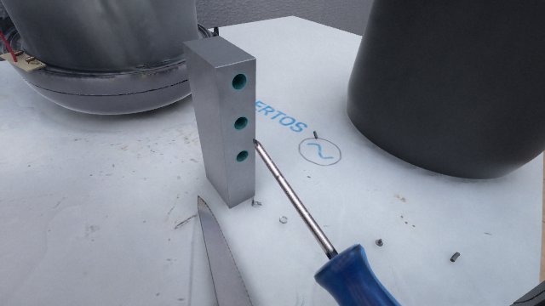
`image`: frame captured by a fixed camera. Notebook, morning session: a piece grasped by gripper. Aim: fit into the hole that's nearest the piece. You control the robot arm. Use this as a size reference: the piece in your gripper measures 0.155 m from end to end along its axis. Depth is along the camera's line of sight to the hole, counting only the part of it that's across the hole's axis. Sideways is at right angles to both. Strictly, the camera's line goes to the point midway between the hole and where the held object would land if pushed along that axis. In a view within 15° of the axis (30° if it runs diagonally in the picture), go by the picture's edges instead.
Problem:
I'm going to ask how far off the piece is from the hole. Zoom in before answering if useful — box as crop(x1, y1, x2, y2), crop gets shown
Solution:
crop(200, 90, 300, 190)
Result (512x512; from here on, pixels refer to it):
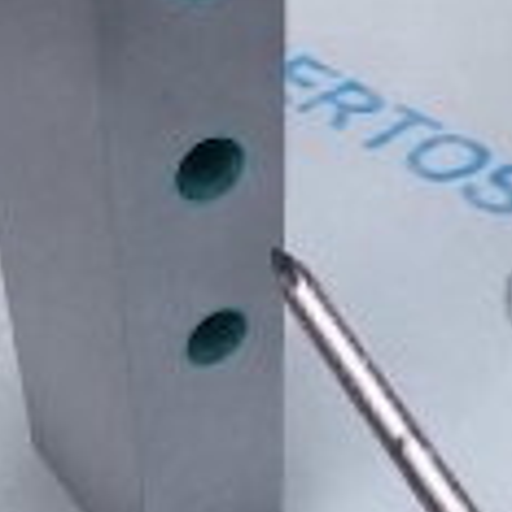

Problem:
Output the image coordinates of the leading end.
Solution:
(274, 250)

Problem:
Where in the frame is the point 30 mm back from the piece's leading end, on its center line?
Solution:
(426, 470)

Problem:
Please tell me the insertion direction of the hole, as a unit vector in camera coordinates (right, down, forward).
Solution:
[-0.60, -0.56, 0.58]

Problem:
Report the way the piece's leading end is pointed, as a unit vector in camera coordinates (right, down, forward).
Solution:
[-0.52, -0.73, 0.45]

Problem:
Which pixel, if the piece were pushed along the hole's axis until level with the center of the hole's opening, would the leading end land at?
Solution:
(206, 186)

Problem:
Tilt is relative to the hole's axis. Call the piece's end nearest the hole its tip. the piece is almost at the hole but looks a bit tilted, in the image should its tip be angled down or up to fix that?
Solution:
its tip should be angled down.

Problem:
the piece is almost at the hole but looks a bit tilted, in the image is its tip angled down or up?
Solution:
its tip is angled up.

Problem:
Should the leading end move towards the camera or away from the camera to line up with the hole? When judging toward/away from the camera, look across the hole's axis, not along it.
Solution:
towards

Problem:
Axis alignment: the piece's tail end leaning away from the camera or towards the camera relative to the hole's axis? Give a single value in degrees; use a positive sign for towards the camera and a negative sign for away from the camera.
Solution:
-8

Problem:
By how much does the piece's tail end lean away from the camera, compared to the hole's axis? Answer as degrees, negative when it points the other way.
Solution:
+8
